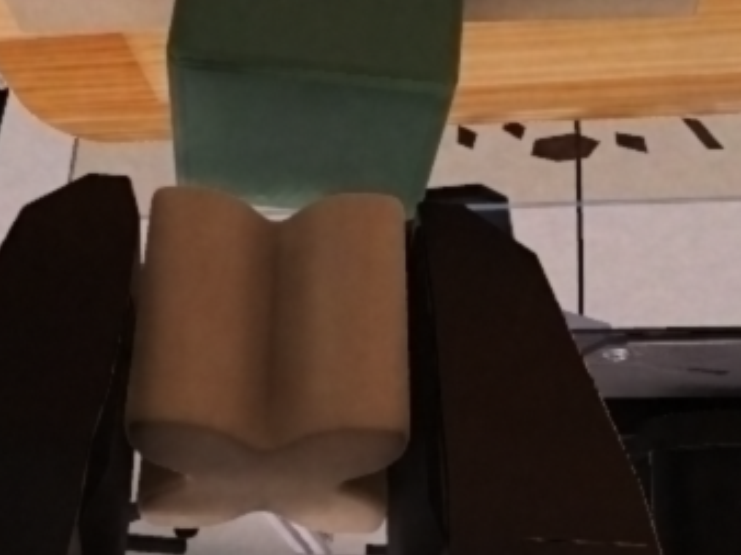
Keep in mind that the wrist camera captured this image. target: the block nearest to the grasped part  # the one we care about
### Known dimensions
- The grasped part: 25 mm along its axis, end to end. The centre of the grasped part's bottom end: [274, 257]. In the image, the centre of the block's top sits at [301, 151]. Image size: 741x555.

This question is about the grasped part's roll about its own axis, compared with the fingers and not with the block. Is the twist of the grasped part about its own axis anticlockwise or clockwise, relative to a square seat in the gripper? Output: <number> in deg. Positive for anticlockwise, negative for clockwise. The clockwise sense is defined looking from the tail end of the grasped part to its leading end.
1.6
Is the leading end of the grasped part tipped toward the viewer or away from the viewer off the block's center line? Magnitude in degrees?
7.5° away
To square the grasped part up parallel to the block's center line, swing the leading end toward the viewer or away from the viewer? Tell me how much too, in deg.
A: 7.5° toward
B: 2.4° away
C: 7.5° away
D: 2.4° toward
A
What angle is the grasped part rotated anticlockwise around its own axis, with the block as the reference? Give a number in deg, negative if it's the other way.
0.7
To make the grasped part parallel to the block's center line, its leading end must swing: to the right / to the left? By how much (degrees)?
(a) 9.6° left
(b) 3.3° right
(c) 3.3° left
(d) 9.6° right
b
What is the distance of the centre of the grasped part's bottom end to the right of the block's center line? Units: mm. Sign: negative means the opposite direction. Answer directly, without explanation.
-2
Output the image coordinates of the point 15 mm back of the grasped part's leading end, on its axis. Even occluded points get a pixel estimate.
[268, 386]
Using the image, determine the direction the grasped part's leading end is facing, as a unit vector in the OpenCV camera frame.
[0.02, -0.83, 0.56]
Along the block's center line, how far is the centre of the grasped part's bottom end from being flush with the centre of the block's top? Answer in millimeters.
13 mm
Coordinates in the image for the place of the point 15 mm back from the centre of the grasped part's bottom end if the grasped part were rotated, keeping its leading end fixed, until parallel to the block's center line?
[258, 393]
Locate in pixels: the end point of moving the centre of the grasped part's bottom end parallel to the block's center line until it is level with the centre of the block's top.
[287, 149]
